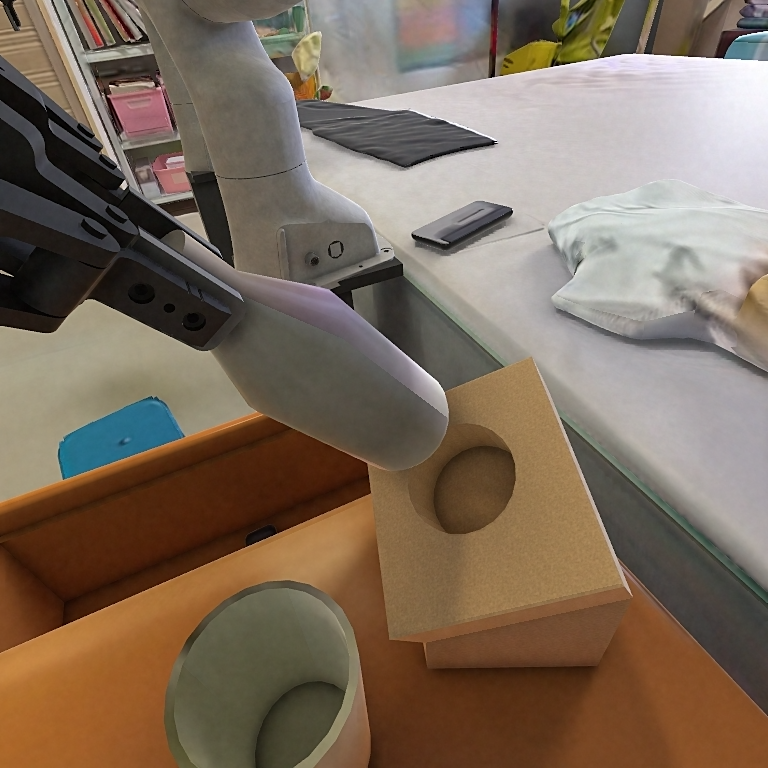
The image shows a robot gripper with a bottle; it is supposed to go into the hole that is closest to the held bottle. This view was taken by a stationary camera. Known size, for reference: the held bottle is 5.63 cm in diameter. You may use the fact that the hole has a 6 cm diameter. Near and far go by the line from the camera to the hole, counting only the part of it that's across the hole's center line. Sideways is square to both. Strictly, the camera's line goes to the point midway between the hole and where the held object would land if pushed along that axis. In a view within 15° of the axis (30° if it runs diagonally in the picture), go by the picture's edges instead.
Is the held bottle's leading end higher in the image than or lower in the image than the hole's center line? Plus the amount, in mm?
Higher, 3.2 mm
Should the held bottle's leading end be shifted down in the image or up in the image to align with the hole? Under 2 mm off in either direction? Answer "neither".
Down
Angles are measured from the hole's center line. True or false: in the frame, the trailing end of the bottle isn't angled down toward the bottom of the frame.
False
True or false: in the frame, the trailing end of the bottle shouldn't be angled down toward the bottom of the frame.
True
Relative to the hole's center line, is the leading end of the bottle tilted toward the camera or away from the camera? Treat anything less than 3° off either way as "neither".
neither
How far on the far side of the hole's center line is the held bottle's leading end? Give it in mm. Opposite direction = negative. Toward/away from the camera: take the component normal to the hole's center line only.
33.5
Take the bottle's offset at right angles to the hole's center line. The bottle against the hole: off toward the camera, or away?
away
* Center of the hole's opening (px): (458, 475)
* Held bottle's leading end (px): (407, 423)
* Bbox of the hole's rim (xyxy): [407, 423, 515, 534]
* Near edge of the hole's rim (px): (501, 513)
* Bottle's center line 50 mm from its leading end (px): (352, 388)
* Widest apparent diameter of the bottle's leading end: 95 px
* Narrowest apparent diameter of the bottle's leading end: 75 px
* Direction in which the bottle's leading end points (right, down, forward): [0.55, 0.39, 0.74]
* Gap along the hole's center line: 20.0 mm
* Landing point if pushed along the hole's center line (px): (422, 436)
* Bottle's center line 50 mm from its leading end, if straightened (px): (359, 382)
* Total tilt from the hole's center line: 5°
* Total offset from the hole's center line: 33.7 mm
